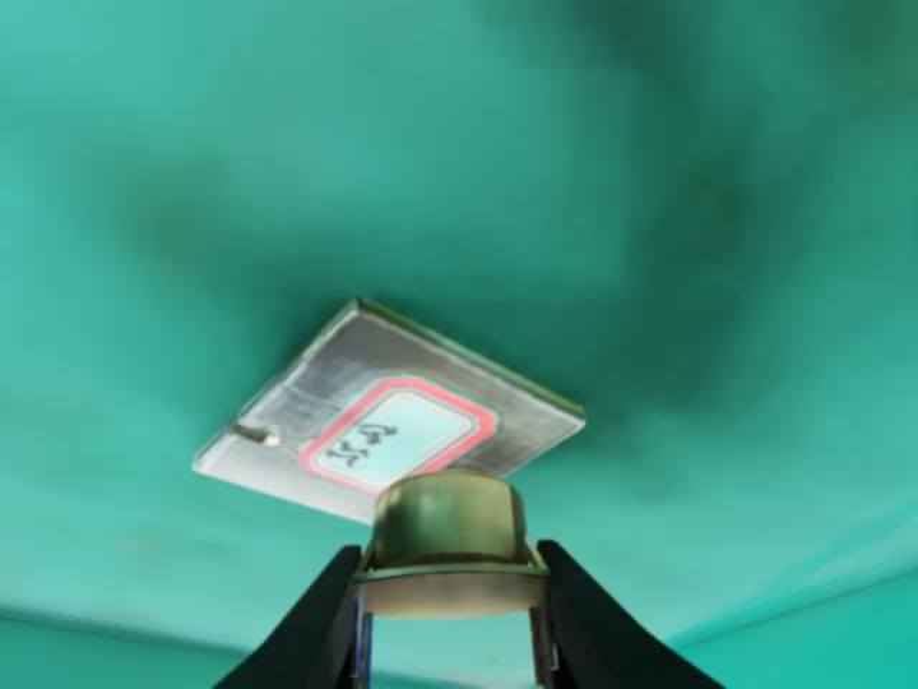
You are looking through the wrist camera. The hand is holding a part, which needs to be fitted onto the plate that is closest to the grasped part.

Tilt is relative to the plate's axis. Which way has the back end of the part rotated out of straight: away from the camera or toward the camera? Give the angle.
Away from the camera, 5°
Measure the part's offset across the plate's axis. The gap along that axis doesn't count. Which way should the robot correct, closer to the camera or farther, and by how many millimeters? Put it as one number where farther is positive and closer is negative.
+2 mm
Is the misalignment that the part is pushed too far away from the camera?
No
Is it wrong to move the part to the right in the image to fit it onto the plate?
Yes
